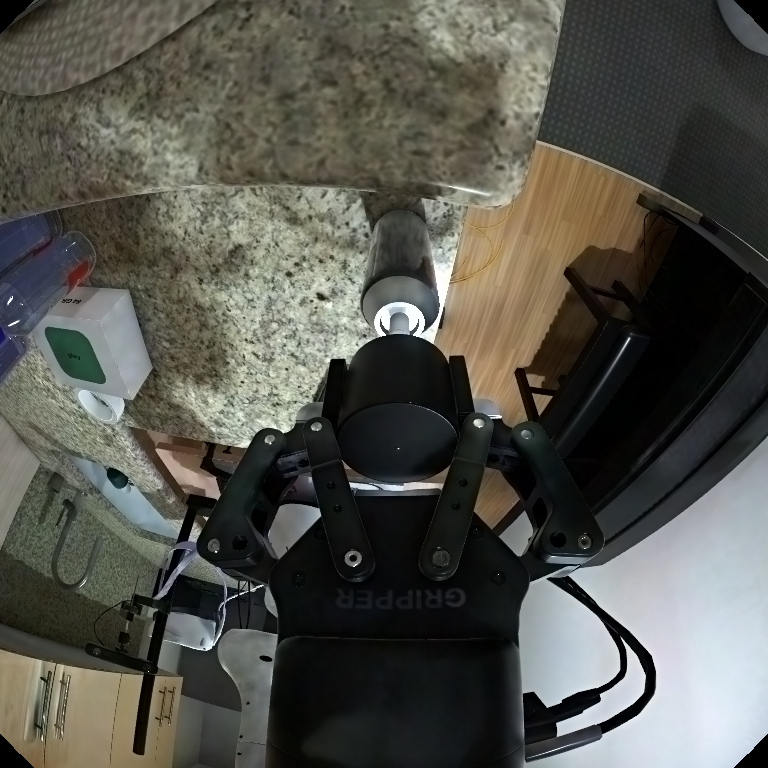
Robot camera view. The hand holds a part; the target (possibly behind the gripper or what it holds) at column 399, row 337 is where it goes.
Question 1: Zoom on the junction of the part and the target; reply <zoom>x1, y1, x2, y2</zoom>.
<zoom>310, 310, 490, 490</zoom>
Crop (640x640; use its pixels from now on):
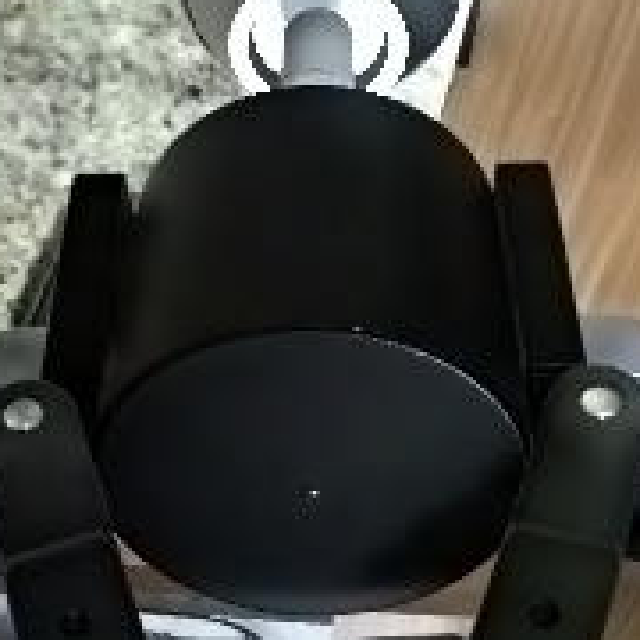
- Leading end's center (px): (317, 239)
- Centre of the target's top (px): (317, 97)
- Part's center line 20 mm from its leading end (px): (315, 335)
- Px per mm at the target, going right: 6.3
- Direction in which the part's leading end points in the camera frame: [0.05, -0.63, 0.77]
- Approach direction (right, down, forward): [0.04, -0.71, 0.71]
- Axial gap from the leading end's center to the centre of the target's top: 32.2 mm
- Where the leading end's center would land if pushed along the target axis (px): (320, 100)
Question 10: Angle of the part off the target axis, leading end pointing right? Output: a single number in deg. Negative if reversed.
+0.4
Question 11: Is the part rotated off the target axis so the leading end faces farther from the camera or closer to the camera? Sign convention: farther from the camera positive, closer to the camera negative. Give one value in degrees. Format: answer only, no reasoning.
+5.7
